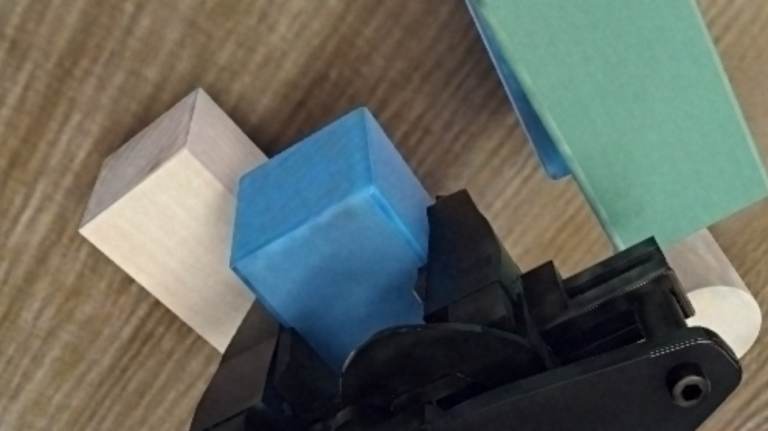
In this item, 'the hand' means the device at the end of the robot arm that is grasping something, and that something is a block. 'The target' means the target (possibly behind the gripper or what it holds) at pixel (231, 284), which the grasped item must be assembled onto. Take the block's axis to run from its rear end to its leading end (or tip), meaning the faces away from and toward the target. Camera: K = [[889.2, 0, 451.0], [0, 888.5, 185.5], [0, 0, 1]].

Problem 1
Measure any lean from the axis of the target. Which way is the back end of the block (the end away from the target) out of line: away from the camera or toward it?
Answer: Away from the camera

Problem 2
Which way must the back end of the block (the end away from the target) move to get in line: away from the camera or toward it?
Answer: Toward it

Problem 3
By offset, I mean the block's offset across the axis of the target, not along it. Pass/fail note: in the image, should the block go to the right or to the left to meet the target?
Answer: To the left

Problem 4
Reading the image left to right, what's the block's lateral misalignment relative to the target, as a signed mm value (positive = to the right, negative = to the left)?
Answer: +32 mm

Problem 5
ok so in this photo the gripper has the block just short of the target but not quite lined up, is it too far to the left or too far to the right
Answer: too far to the right

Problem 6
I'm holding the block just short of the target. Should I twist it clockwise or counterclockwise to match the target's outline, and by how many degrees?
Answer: Counterclockwise, 5 degrees.

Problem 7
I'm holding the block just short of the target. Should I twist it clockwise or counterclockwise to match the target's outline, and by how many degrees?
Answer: Counterclockwise, 5 degrees.

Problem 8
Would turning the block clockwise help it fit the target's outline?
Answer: No.

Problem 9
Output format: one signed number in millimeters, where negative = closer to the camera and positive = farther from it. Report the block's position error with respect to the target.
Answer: -12

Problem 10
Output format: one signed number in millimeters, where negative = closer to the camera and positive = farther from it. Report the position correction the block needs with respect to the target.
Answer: 12
